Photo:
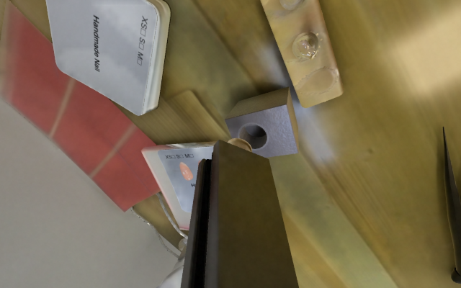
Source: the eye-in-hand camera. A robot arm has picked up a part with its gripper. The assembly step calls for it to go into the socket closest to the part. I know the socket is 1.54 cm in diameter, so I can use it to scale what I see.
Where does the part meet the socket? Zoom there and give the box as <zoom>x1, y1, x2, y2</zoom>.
<zoom>200, 70, 310, 180</zoom>
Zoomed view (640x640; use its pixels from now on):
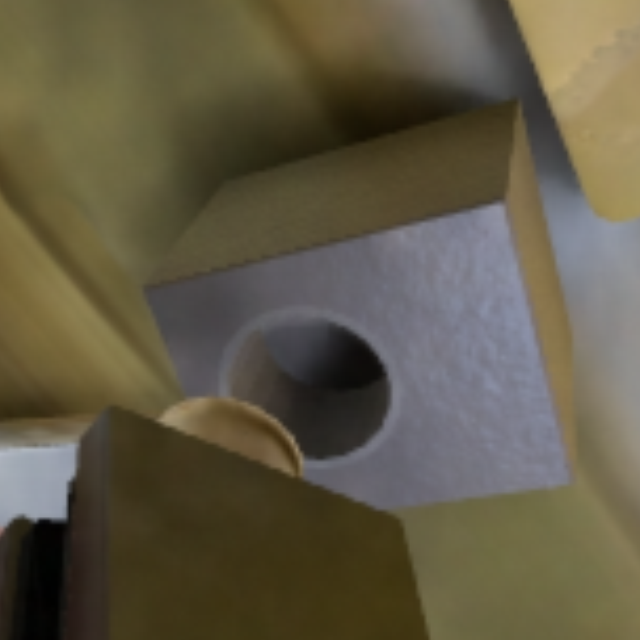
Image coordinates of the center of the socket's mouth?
[307, 390]
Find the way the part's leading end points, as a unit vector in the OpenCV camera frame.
[0.28, -0.59, 0.76]
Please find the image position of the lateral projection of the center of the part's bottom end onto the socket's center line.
[254, 525]
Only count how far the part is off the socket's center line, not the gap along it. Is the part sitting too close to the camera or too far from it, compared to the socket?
Too close
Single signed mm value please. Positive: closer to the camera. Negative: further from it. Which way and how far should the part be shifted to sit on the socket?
-4.7
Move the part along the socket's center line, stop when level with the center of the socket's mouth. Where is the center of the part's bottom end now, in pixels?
[285, 334]
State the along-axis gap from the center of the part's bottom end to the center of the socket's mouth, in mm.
21.9 mm
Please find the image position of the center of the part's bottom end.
[225, 461]
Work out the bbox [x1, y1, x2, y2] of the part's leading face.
[149, 395, 304, 521]
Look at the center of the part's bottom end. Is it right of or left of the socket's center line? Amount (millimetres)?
left, 4.0 mm
